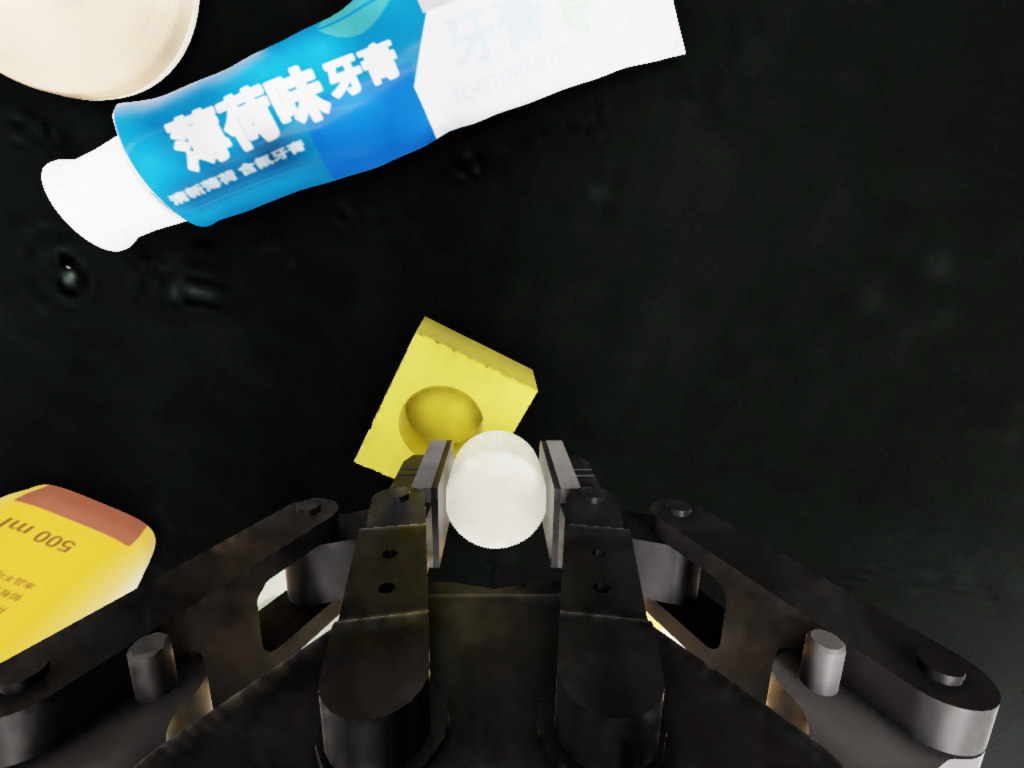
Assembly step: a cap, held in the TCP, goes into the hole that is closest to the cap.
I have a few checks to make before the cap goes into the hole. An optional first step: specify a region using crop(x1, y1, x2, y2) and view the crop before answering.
crop(400, 290, 710, 600)
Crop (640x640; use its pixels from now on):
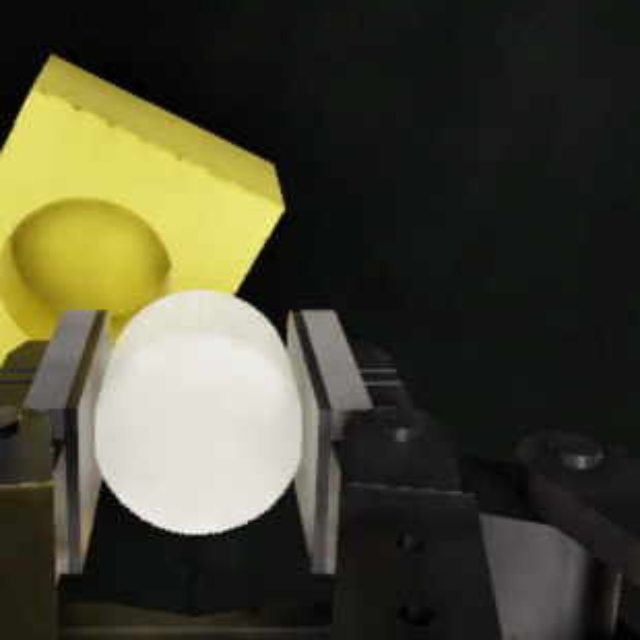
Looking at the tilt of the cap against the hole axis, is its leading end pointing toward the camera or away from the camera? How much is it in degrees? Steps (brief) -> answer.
Leading end at (199, 378)
20 mm back along its center line: (199, 423)
If it were straight, that would be at (200, 451)
The difference has a component of 26.7 px toward the camera
At about 6.1 px/mm, that's 26.7 / 6.1 = 4.4 mm
Its tail end leans asin(4.4 / 20) = 13° that way, so its leading end points away from the camera
Answer: 13 degrees away
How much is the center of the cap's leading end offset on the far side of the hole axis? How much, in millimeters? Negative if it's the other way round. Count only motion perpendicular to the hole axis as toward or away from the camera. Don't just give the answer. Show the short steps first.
Leading end at (199, 378), hole at (85, 279)
Gap along the axis ≈ 22.4 mm
Pushed straight in, it lands at (197, 314)
Its miss has a component of 25.8 px away from the camera
Scale that way ≈ 5.04 px/mm
Offset = 25.8 / 5.04 = 5.1 mm
Answer: 5.1
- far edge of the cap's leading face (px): (189, 465)
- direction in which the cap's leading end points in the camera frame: [-0.03, -0.13, 0.99]
